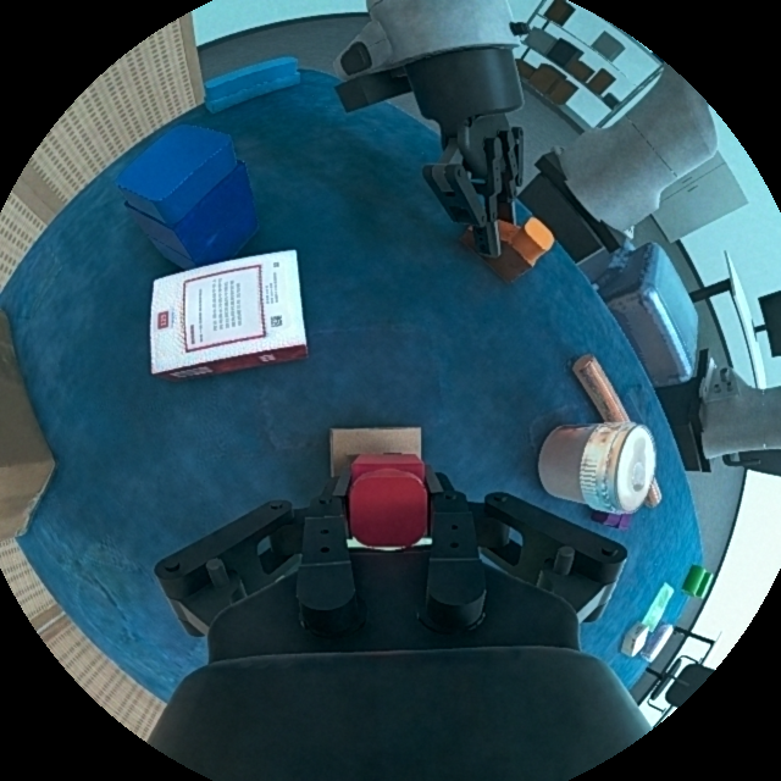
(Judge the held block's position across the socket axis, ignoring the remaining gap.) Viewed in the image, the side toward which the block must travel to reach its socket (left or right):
Left

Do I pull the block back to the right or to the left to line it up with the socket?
left

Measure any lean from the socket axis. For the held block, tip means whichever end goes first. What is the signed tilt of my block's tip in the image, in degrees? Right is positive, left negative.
13°

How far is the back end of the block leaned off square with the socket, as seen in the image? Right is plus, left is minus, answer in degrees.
-13°
